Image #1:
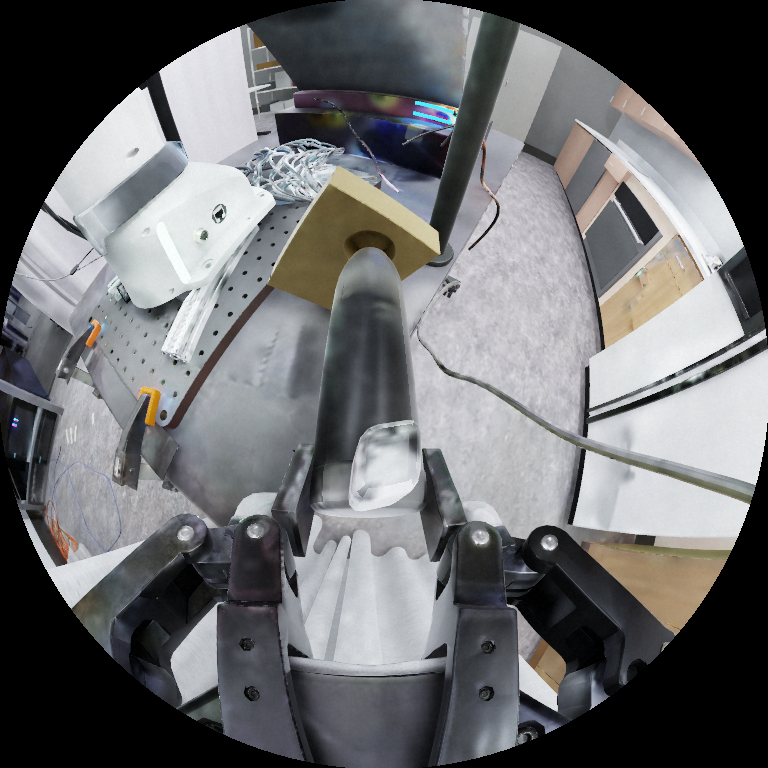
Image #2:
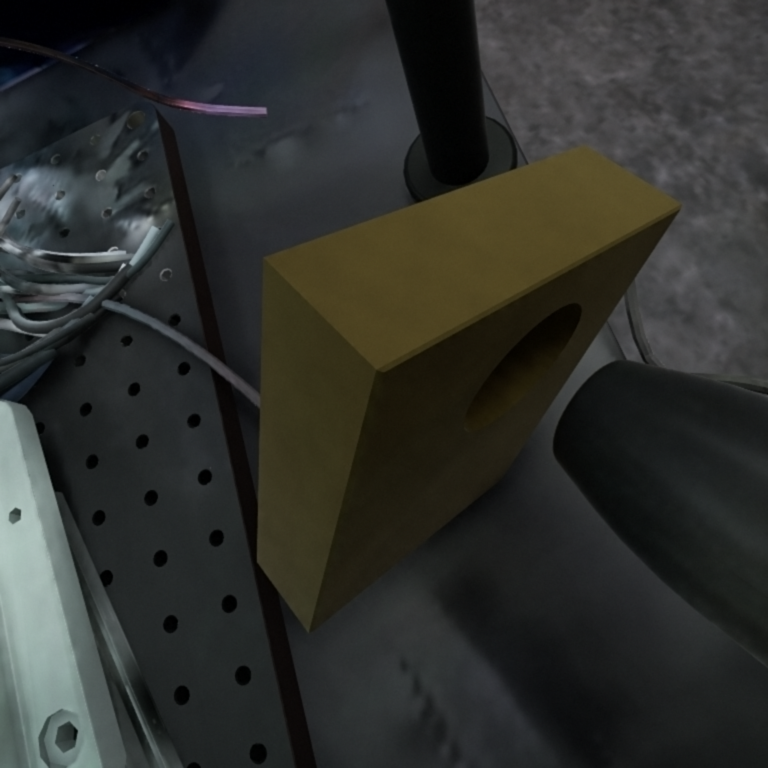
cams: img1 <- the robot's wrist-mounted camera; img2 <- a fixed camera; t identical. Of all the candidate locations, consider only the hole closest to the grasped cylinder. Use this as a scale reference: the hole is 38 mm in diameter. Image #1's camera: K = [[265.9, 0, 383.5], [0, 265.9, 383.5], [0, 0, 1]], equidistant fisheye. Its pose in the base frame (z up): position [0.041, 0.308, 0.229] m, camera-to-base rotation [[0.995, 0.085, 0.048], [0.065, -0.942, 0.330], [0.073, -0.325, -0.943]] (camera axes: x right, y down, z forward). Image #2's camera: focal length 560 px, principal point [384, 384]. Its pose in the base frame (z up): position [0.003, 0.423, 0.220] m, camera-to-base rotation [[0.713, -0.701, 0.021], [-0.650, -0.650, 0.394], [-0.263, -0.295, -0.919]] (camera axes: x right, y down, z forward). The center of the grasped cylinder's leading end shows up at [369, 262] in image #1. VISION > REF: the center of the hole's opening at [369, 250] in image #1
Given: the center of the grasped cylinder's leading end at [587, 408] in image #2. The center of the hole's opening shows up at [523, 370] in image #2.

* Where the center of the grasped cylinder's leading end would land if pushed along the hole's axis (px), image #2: [528, 359]
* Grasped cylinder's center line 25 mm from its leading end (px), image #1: [369, 282]
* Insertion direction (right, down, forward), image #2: [-0.65, -0.65, 0.39]
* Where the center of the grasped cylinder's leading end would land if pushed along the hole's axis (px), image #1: [372, 246]
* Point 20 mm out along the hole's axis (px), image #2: [592, 430]
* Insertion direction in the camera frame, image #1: [0.06, -0.94, 0.33]
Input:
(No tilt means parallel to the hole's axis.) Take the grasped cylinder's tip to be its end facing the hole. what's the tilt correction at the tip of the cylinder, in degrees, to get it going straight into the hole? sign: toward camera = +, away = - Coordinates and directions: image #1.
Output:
+15°
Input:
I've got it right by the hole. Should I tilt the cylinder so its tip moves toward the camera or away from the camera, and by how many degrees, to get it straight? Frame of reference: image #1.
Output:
Tip toward the camera, 15°
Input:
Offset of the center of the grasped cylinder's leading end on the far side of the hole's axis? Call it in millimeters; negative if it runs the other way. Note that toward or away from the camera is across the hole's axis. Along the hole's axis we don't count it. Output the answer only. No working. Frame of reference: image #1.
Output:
-4.4
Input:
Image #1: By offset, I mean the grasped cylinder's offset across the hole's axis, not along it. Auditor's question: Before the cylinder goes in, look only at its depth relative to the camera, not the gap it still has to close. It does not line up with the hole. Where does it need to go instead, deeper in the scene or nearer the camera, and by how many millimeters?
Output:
Deeper in the scene, 4.4 mm
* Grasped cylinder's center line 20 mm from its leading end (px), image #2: [676, 464]
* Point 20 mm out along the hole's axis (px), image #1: [366, 269]
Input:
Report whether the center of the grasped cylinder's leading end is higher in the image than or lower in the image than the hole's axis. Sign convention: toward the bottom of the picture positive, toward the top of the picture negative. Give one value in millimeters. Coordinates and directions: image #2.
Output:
-2.8
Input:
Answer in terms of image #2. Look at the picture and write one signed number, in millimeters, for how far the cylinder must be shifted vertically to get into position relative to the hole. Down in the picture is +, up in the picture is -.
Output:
+2.8 mm
